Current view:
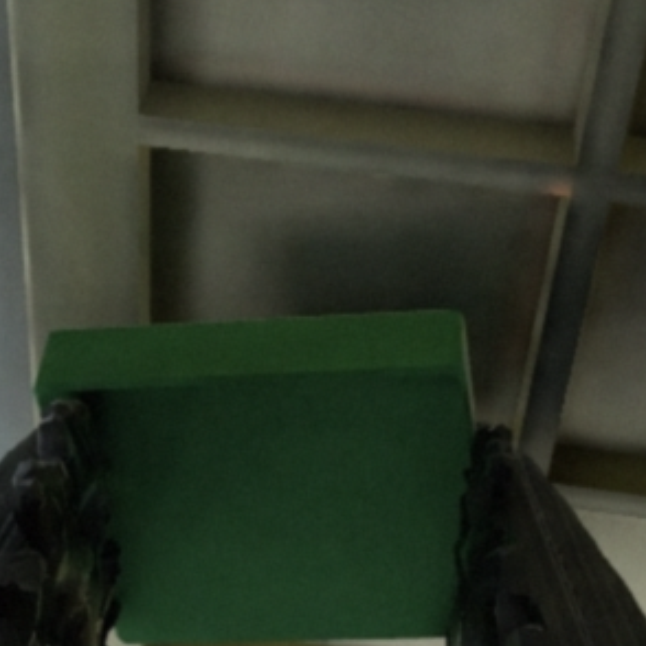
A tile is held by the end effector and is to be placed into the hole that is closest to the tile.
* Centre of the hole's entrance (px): [336, 321]
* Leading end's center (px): [282, 456]
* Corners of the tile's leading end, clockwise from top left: [46, 326], [462, 305], [494, 573], [130, 583]
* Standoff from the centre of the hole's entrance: 7 mm
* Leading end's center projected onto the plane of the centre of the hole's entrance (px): [296, 371]
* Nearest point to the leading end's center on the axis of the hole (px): [324, 406]
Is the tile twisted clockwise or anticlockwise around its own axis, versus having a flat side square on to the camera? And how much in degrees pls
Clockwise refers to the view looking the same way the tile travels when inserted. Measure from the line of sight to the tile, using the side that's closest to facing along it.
Anticlockwise, 12 deg
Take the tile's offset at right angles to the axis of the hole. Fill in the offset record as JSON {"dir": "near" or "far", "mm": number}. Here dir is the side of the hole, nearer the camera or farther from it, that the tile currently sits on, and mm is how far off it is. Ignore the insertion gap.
{"dir": "far", "mm": 6}
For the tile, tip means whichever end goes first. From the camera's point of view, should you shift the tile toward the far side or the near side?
The near side
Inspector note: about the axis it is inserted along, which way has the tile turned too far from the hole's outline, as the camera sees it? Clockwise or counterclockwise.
counterclockwise
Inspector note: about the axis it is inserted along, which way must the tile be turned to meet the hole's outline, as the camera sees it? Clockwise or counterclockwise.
clockwise
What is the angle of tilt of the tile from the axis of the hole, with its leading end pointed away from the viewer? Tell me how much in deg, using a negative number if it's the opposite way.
+1
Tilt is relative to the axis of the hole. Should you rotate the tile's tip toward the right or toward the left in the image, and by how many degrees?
Toward the right, 3°
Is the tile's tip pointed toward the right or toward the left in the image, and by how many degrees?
Toward the left, 3°
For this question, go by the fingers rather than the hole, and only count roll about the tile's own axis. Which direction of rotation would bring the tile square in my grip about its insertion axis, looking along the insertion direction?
Clockwise
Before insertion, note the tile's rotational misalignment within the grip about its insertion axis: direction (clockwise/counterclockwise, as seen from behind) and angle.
Counterclockwise, 11°
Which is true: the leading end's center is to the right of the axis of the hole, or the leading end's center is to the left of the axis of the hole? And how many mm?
Left, 2 mm
